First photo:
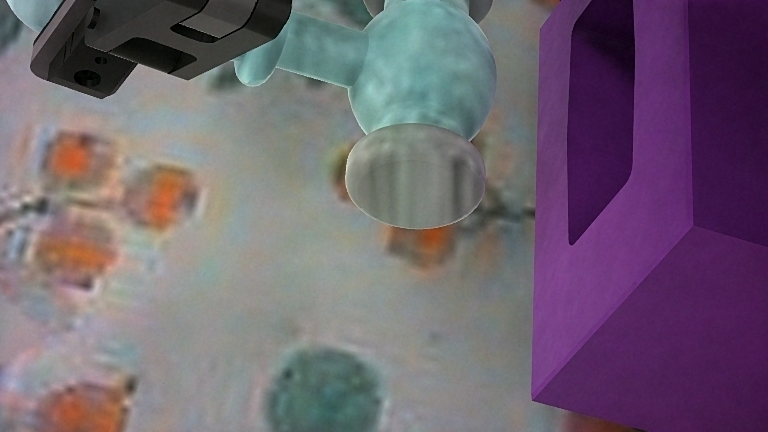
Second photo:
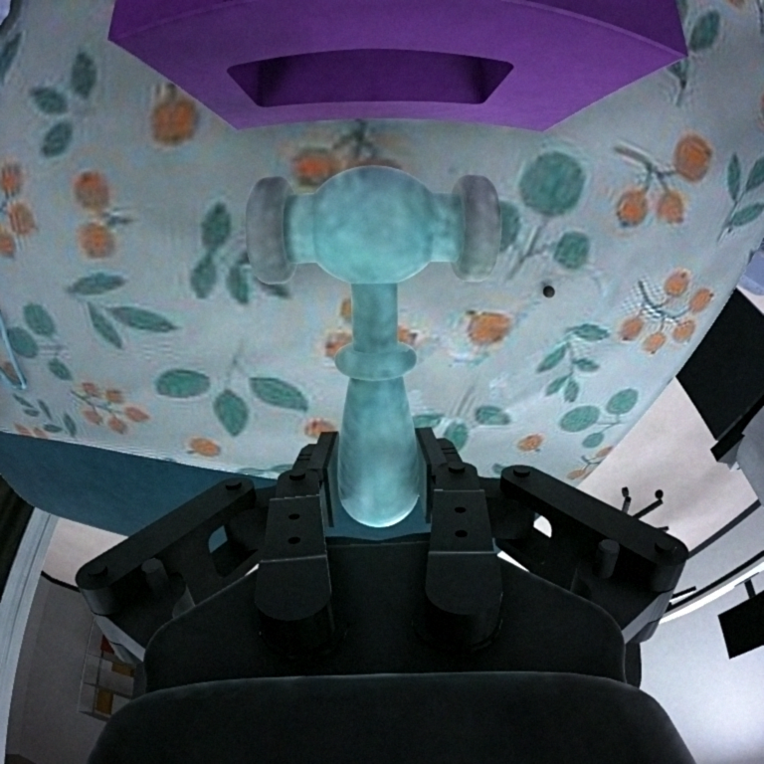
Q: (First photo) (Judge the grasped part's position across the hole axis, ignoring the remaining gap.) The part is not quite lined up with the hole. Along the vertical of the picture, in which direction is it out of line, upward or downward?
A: Downward
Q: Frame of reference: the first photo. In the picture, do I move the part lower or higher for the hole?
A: Move it higher in the picture.
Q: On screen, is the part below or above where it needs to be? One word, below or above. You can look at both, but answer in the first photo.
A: below
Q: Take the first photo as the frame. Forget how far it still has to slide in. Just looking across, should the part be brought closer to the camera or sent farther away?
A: closer
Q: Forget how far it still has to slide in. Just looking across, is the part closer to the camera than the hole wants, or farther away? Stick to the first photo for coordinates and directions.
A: farther away
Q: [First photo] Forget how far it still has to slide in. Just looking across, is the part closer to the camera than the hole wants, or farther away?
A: farther away
